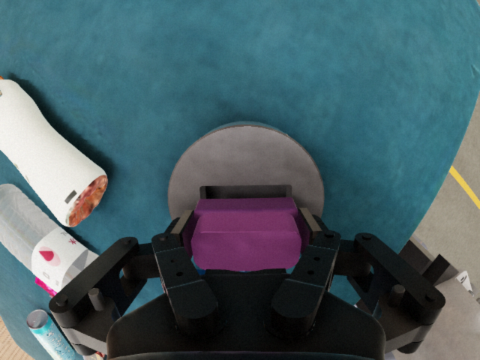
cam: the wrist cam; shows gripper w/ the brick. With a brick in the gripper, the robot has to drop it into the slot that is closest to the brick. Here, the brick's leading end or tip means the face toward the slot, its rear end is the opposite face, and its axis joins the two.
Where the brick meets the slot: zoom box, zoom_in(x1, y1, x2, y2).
zoom_in(150, 130, 310, 290)
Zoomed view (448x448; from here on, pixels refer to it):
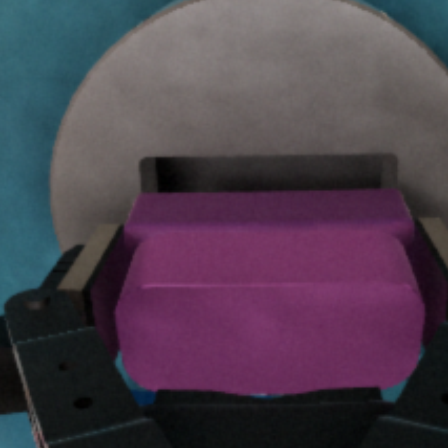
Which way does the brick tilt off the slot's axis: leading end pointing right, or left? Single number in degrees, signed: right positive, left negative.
0
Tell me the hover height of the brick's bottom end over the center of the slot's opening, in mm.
7.4 mm
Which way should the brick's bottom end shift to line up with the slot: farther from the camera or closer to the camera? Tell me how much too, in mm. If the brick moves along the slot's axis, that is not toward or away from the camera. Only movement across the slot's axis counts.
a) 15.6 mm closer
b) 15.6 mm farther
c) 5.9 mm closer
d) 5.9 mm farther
c
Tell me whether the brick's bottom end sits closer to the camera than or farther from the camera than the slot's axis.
farther
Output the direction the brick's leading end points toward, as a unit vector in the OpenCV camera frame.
[0.02, -0.36, 0.93]
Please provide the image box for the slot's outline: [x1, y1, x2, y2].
[138, 153, 399, 270]
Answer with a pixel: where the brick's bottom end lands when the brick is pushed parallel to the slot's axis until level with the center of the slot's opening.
(269, 235)
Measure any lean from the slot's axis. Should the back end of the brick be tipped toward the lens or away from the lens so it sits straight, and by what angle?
Toward the lens, 3°
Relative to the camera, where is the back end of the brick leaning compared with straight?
Away from the camera
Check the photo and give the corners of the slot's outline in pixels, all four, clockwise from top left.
(138, 157), (399, 153), (391, 267), (149, 270)
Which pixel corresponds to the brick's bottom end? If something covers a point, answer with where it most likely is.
(269, 248)
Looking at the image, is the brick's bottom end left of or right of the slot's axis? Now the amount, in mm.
left, 0.1 mm
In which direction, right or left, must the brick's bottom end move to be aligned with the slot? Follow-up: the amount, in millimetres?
right, 0.1 mm
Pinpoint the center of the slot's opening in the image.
(269, 215)
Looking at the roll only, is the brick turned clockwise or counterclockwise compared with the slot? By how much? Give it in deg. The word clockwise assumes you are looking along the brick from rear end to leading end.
0°
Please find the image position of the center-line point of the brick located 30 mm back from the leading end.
(270, 319)
